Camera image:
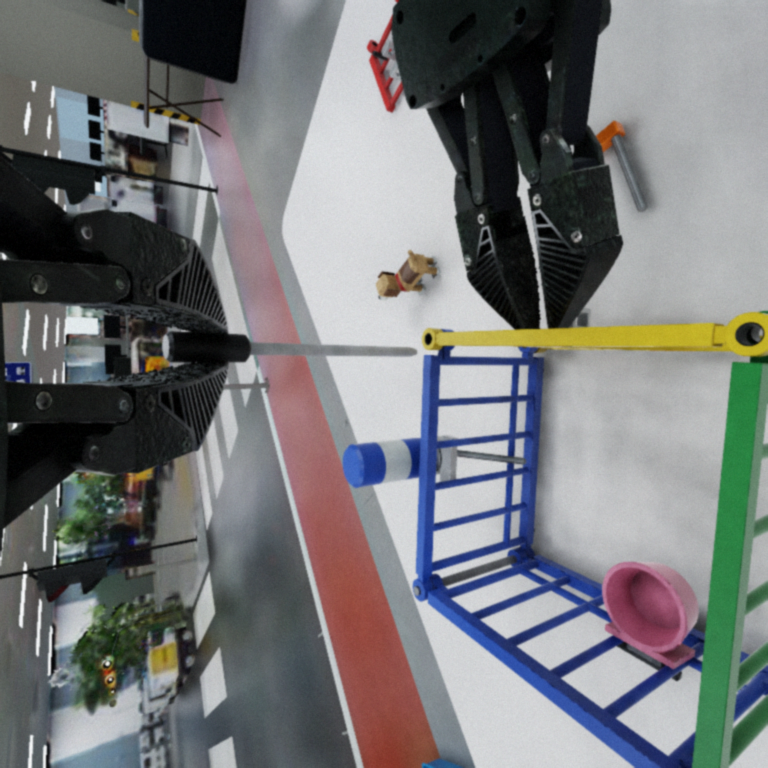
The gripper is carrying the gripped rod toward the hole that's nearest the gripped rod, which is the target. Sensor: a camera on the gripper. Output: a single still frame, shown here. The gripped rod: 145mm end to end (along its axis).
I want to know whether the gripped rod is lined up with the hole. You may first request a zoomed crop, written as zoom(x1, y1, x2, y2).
zoom(350, 320, 450, 420)
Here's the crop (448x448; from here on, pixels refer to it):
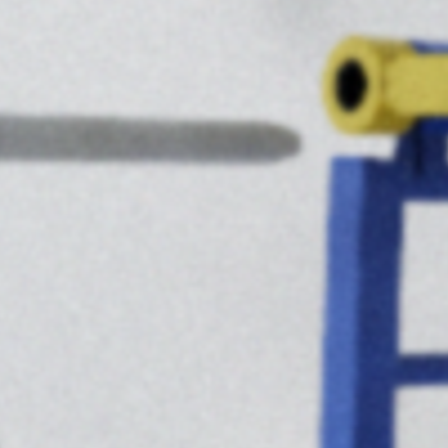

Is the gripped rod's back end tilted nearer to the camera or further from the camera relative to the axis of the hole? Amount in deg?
9 deg nearer

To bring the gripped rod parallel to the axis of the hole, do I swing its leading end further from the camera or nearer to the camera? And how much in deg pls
9 deg nearer

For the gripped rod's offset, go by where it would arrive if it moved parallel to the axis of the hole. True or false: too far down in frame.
True

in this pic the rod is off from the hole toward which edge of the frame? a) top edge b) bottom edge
b

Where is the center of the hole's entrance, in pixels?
[350, 85]

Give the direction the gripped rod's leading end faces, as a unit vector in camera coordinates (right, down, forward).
[0.76, -0.03, 0.65]

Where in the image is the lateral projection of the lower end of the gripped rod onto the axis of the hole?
[301, 83]

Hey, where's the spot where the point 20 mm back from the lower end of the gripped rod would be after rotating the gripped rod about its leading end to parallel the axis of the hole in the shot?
[172, 141]

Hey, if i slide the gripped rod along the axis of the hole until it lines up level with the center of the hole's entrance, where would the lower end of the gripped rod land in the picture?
[341, 145]
